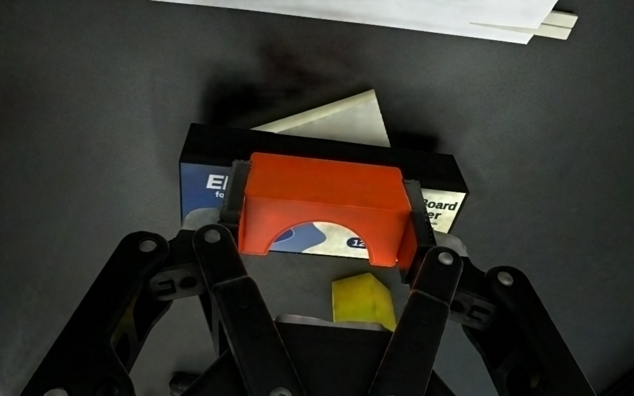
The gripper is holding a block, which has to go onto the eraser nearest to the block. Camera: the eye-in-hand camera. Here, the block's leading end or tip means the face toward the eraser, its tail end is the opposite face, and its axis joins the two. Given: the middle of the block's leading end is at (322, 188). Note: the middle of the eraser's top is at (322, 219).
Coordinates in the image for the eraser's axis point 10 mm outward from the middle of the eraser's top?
(323, 235)

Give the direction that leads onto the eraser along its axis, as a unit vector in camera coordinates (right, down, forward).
[-0.03, -0.66, 0.75]

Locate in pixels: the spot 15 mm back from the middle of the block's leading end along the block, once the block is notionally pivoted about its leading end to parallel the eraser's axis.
(323, 212)

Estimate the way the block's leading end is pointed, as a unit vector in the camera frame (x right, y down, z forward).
[-0.01, -0.58, 0.82]

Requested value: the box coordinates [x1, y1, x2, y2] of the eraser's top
[178, 160, 473, 267]

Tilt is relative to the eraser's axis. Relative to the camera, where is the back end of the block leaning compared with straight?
Toward the camera

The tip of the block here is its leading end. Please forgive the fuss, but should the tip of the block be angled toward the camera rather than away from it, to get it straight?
Yes

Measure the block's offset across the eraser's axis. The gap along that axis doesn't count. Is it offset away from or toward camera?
Toward

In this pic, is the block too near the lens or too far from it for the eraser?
Too near

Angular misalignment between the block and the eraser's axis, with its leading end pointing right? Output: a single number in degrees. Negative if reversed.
+1

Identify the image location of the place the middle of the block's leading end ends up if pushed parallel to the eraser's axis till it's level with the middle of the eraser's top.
(321, 180)
